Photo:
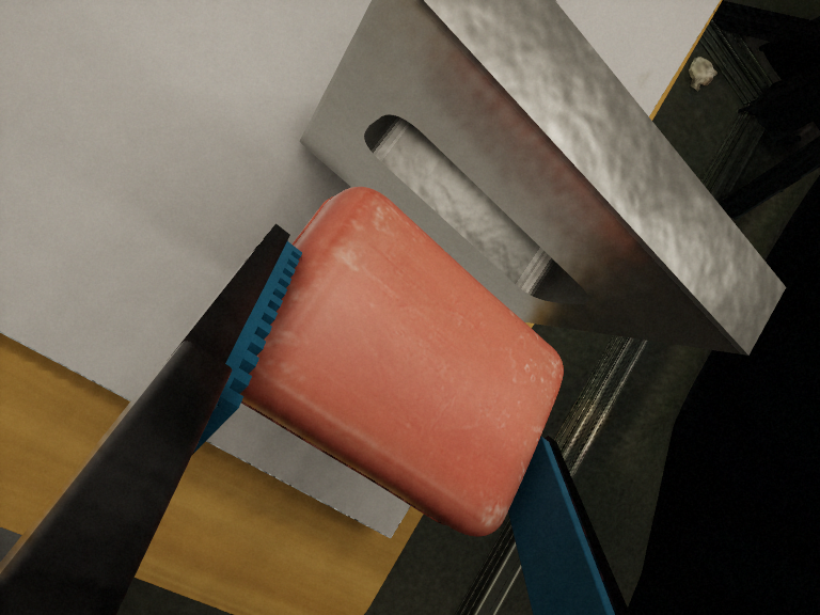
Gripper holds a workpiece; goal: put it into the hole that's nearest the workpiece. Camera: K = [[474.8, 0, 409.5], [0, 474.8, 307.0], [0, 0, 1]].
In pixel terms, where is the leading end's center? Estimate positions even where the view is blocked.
(454,280)
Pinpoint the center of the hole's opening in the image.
(476,221)
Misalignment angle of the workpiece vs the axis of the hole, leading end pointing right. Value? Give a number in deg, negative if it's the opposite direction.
-5
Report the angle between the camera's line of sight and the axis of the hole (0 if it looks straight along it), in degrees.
67°
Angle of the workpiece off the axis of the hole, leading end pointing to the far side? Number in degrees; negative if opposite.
12
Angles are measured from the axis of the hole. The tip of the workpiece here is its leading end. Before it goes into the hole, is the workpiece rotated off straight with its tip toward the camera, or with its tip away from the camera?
It's rotated with its tip away from the camera.
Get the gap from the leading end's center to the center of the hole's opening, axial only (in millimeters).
22 mm
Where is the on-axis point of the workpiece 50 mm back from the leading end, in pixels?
(361,449)
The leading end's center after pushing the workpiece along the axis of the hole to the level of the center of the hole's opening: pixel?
(497,218)
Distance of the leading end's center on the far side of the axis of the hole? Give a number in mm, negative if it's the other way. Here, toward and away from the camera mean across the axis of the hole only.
-10
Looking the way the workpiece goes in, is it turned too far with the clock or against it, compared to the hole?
With it
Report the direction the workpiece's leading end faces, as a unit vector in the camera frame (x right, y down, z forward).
[0.47, -0.80, 0.37]
